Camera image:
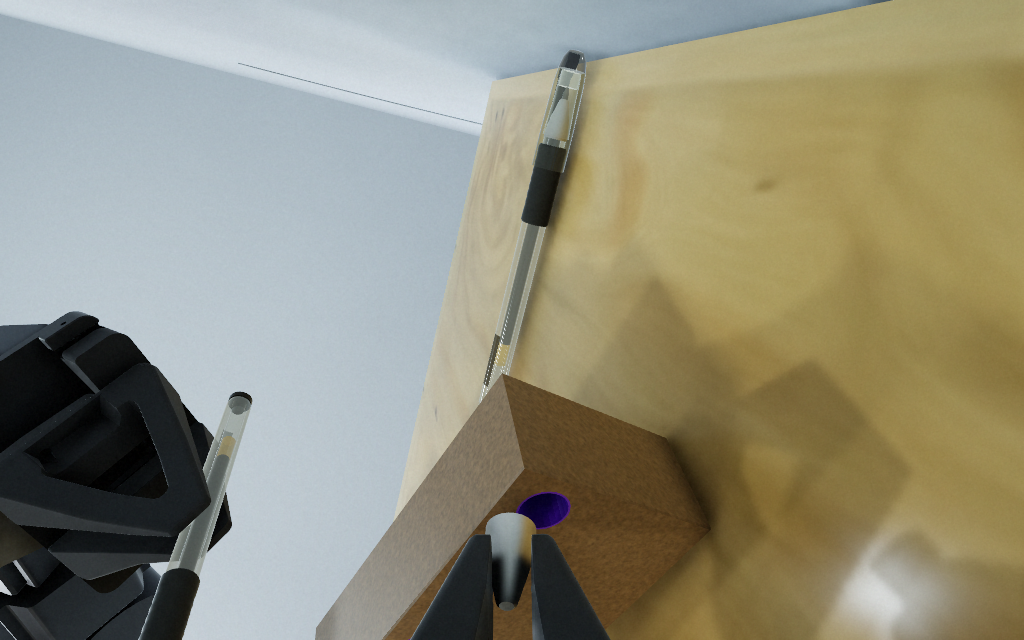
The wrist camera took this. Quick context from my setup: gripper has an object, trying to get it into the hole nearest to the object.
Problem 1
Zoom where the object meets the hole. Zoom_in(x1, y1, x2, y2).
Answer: zoom_in(420, 400, 620, 600)
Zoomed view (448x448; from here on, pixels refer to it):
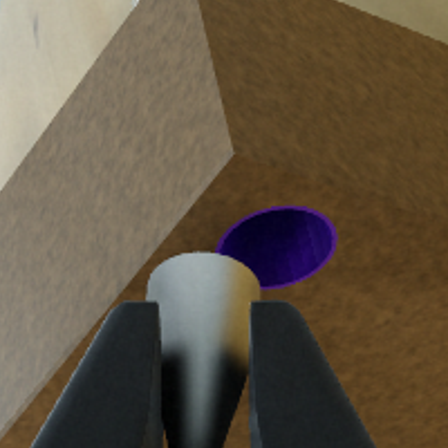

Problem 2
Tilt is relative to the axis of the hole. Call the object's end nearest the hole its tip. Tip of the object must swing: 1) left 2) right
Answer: 1

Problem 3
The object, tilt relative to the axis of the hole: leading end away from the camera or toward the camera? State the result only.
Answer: Away

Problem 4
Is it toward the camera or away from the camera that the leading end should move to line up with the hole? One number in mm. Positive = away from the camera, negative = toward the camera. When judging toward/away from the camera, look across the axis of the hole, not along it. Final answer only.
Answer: +3.1
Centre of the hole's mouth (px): x=276, y=248
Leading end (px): x=203, y=290
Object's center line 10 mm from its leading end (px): x=197, y=404
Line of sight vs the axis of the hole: 52°
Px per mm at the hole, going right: 12.3
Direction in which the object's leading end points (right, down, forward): [0.05, -0.55, 0.83]
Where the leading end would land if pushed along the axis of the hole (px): x=194, y=241
